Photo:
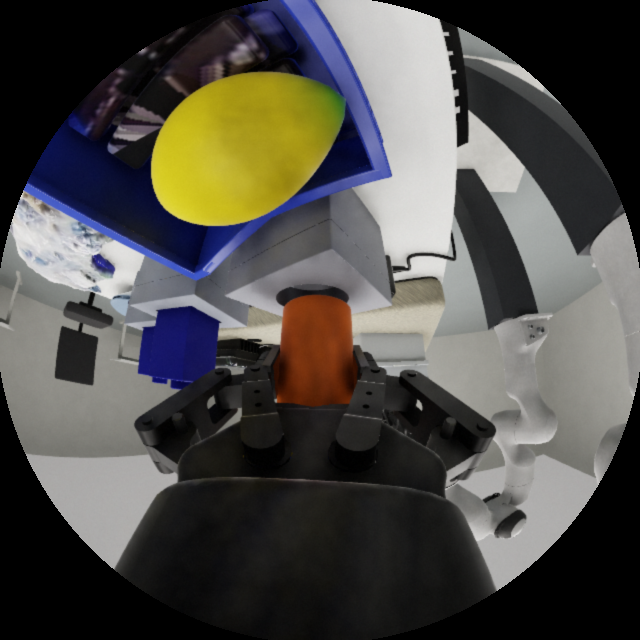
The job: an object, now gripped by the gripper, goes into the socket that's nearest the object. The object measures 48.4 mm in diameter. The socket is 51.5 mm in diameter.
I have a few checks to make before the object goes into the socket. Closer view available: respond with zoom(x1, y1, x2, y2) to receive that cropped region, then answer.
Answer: zoom(220, 210, 400, 390)
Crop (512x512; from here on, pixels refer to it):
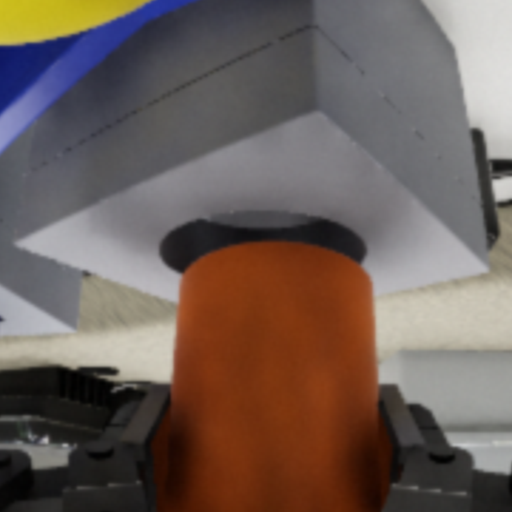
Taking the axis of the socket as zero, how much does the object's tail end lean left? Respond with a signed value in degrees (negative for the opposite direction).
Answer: 1
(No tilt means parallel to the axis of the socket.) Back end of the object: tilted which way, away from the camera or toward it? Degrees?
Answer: Toward the camera, 8°
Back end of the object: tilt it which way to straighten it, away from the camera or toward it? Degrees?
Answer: Away from the camera, 8°
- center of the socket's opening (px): (262, 256)
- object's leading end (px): (276, 290)
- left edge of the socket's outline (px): (160, 256)
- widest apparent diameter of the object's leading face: 193 px
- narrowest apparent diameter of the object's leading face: 89 px
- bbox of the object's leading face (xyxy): [179, 239, 372, 329]
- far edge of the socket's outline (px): (263, 290)
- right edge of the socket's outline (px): (365, 257)
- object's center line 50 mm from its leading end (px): (273, 491)
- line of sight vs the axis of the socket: 68 degrees
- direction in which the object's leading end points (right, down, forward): [0.01, -0.91, 0.42]
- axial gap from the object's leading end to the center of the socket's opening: 9.1 mm
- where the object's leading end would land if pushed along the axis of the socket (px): (276, 256)
